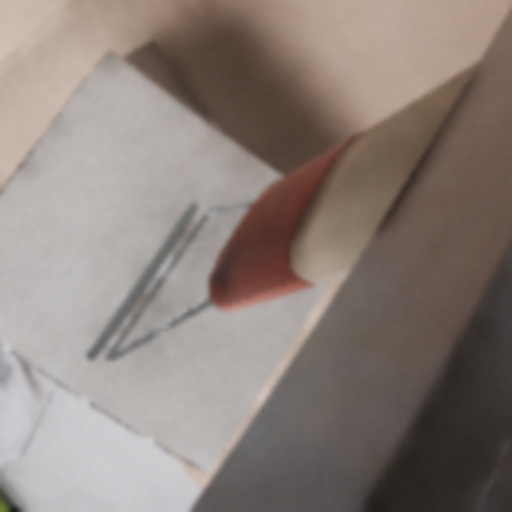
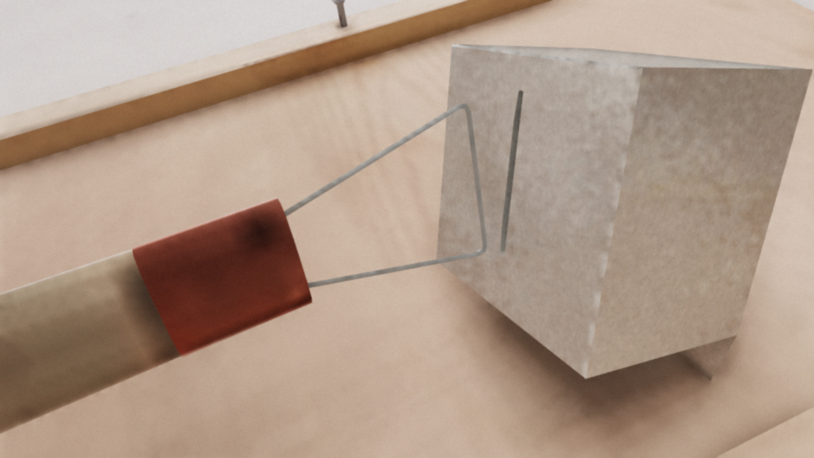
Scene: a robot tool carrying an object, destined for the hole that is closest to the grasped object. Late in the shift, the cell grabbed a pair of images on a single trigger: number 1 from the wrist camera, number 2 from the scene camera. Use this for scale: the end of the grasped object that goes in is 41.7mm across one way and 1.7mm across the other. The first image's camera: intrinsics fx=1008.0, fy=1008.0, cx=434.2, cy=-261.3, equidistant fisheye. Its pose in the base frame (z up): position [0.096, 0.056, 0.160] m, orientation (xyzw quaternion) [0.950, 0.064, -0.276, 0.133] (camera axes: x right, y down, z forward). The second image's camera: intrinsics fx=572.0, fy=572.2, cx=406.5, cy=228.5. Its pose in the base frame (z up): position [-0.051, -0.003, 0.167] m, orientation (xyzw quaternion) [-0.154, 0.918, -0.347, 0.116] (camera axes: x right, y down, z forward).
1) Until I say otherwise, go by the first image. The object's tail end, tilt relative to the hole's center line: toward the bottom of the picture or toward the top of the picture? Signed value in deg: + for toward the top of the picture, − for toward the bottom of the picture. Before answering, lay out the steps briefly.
Leading end at (158, 283)
50 mm back along its center line: (256, 243)
If it were straight, that would be at (211, 306)
The difference has a component of 64.2 px toward the top of the picture
At about 5.99 px/mm, that's 64.2 / 5.99 = 10.7 mm
Its tail end leans asin(10.7 / 50) = 12° that way, so its leading end points toward the bottom of the picture
Final answer: 12

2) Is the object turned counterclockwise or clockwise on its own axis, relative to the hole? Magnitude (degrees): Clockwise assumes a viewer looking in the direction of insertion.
Clockwise, 3 degrees

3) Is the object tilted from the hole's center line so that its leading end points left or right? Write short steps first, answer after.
Leading end at (158, 283)
50 mm back along its center line: (256, 243)
If it were straight, that would be at (211, 306)
The difference has a component of 46.2 px right
At about 6.08 px/mm, that's 46.2 / 6.08 = 7.6 mm
Its tail end leans asin(7.6 / 50) = 9° that way, so its leading end points left
Final answer: Left

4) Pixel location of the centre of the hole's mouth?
(143, 282)

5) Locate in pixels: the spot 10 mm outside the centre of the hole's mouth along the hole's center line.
(151, 285)

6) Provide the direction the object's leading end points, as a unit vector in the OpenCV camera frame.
[-0.54, 0.57, 0.62]

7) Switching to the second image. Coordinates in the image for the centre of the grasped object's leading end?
(479, 181)

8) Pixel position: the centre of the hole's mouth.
(510, 175)

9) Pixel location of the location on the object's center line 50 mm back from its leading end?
(288, 253)

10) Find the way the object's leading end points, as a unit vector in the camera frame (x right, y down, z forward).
[0.89, -0.35, 0.30]

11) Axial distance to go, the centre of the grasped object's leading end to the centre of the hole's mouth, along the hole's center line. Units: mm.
8.1 mm

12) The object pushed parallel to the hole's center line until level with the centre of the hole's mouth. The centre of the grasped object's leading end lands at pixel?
(507, 179)

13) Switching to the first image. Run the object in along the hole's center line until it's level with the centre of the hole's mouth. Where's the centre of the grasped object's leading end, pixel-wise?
(151, 281)
